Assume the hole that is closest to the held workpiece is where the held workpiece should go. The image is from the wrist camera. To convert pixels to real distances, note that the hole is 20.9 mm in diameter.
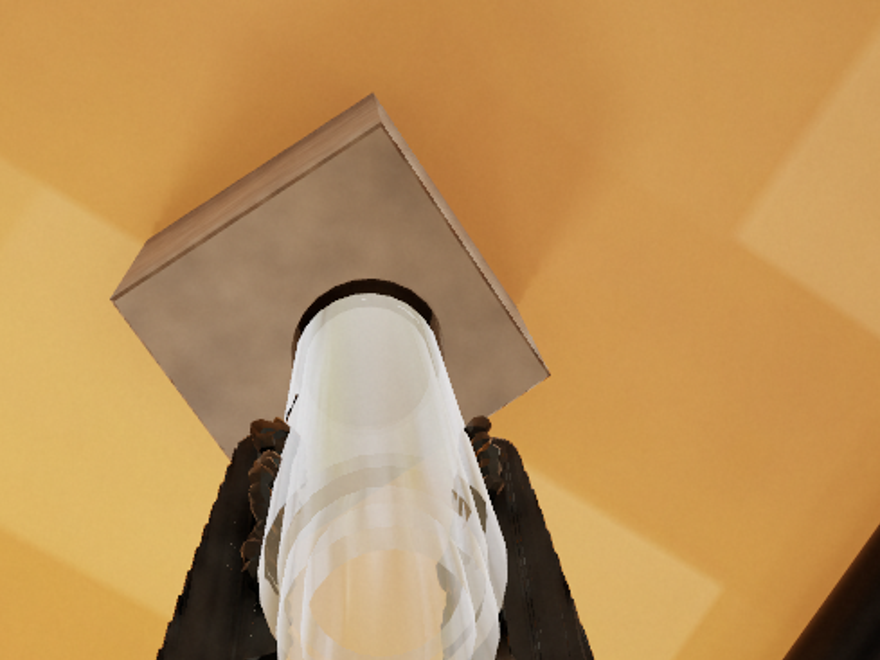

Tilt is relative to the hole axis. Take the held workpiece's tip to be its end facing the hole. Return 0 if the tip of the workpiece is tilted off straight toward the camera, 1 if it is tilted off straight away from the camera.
1
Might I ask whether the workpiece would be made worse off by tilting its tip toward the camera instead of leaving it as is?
No
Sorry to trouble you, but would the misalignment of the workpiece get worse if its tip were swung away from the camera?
Yes
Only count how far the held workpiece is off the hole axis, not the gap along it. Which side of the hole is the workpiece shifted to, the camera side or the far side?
The camera side, 6.3 mm.
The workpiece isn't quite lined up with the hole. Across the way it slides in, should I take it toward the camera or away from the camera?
away
